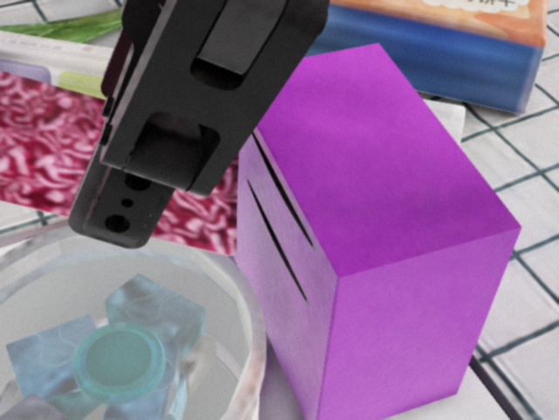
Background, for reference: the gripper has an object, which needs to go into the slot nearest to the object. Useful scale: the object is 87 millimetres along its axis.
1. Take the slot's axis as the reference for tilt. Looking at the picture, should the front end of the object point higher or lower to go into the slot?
higher
